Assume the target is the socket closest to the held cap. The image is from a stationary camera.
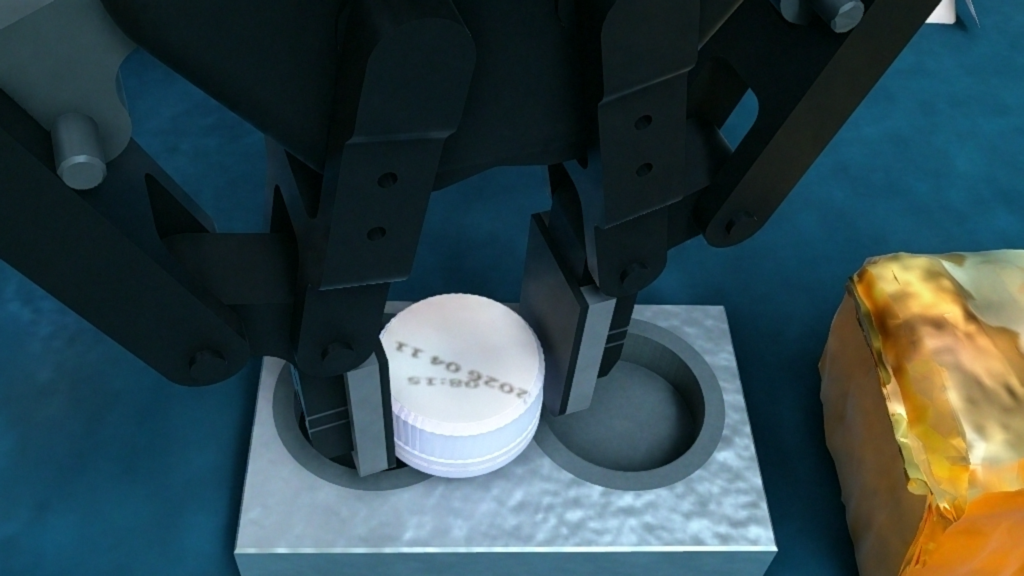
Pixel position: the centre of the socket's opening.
[379, 396]
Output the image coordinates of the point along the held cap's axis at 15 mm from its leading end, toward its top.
[458, 359]
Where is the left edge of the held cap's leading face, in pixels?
[372, 406]
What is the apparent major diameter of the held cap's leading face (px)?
167 px
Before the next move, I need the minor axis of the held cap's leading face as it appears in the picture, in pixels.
141 px
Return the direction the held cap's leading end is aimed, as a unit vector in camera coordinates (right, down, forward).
[-0.06, 0.64, 0.77]
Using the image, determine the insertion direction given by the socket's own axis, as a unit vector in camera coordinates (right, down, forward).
[-0.07, 0.64, 0.77]
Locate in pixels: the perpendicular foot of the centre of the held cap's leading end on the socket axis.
[379, 392]
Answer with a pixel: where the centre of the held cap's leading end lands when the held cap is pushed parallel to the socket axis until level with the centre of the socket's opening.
[456, 408]
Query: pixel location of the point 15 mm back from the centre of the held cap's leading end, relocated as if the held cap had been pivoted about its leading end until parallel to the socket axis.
[459, 359]
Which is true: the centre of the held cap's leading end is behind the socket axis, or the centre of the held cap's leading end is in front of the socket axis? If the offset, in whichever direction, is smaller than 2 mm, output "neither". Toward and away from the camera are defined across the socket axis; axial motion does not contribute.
in front
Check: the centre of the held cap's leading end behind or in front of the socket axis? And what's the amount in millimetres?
in front, 3.2 mm
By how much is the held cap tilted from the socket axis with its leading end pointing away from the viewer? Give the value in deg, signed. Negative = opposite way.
0
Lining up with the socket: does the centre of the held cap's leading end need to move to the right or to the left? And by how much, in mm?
left, 15.2 mm
